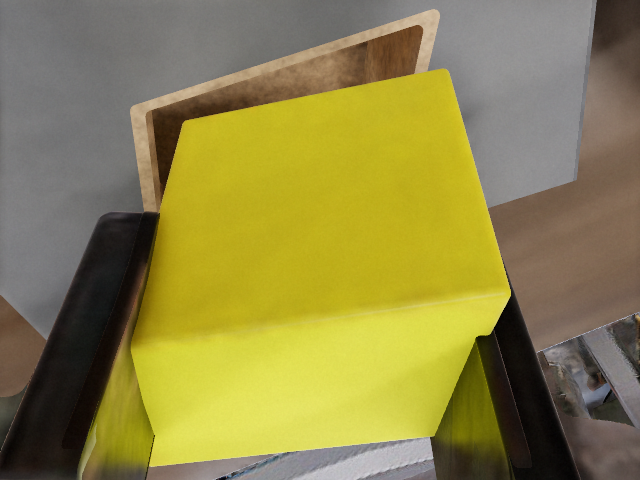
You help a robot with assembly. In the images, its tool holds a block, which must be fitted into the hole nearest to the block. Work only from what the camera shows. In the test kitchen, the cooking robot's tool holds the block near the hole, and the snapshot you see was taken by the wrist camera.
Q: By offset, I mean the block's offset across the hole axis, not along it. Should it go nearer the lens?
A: No
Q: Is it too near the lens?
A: Yes
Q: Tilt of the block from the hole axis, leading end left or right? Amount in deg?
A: 12 degrees right
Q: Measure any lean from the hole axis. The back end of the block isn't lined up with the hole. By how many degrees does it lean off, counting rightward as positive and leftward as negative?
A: -12°
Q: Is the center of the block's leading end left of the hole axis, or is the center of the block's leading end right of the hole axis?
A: right
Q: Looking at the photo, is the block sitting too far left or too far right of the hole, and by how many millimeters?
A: Too far right, 3.2 mm
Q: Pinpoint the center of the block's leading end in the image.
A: (302, 170)
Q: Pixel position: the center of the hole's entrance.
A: (279, 160)
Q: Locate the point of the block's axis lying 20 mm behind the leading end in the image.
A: (299, 263)
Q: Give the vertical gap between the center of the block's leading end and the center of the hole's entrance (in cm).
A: 0.67
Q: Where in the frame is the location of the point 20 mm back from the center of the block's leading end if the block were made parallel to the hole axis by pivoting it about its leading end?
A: (330, 261)
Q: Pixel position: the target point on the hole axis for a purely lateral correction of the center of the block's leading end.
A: (286, 185)
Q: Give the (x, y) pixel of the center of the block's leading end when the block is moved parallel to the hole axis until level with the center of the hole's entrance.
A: (295, 145)
